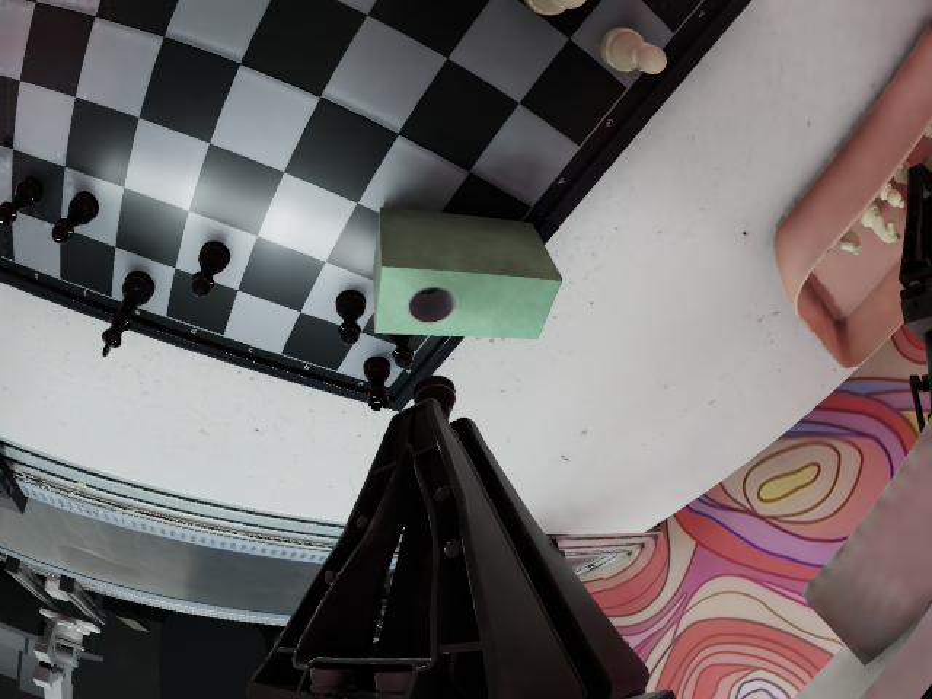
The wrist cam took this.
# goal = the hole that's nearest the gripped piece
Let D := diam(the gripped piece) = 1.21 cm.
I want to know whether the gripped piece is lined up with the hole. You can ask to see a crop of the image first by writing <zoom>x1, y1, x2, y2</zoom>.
<zoom>310, 270, 510, 470</zoom>
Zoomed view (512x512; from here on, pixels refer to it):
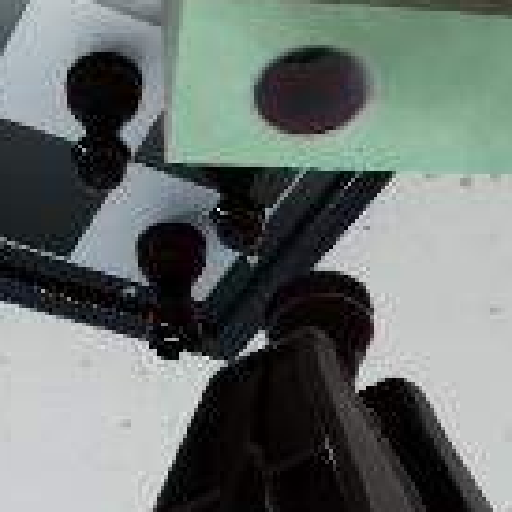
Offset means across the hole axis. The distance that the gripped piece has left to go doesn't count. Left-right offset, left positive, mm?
3.3 mm
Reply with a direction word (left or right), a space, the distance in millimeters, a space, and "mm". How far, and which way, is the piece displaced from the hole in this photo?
left 3.3 mm
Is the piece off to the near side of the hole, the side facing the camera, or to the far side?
far
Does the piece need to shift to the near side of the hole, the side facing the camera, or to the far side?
near
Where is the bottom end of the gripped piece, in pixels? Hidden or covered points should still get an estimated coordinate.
[315, 305]
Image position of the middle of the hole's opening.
[311, 93]
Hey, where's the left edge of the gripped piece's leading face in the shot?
[259, 315]
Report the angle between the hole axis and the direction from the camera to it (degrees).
40°
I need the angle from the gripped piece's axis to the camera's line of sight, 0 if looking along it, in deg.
50°
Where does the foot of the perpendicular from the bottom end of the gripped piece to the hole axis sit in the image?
[337, 242]
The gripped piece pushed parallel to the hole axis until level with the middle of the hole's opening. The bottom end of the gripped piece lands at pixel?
[292, 155]
